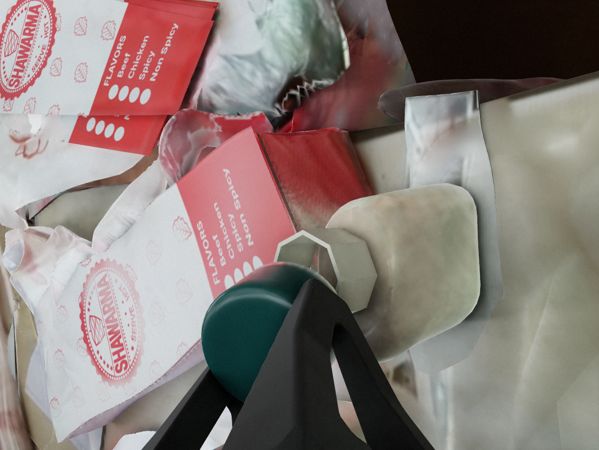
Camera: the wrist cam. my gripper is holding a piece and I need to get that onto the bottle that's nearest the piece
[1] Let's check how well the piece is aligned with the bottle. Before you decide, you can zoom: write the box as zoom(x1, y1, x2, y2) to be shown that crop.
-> zoom(160, 170, 420, 430)
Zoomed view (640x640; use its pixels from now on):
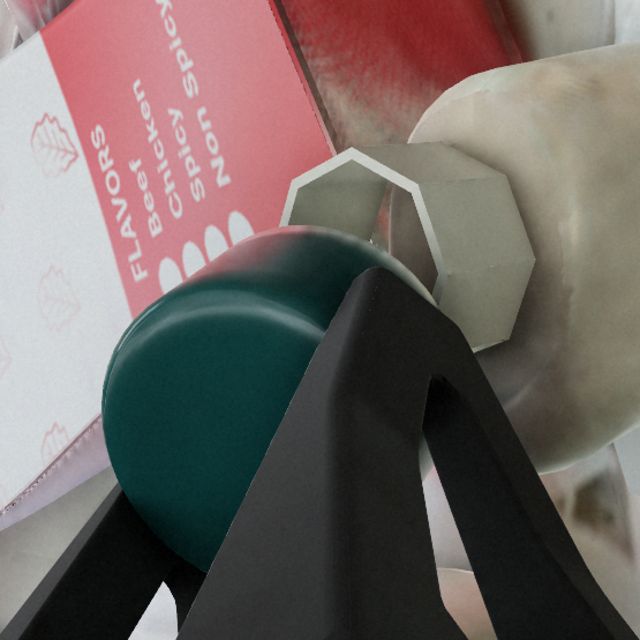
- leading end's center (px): [317, 368]
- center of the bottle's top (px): [353, 266]
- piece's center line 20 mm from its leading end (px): [250, 436]
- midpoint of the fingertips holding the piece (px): [298, 386]
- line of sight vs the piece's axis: 30.5°
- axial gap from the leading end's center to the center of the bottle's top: 11.1 mm
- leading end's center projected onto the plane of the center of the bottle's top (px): [378, 354]
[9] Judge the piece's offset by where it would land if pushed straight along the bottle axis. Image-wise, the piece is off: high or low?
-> Low
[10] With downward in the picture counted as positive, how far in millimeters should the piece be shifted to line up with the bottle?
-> -11.4 mm
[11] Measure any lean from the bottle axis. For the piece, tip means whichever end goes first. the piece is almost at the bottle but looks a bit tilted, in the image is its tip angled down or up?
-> its tip is angled up.
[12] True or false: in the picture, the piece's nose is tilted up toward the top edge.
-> True
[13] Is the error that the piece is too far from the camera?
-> No
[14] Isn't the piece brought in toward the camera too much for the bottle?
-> Yes
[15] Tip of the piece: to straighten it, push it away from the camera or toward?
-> Toward
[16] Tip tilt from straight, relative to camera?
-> 19.1° away from the camera.
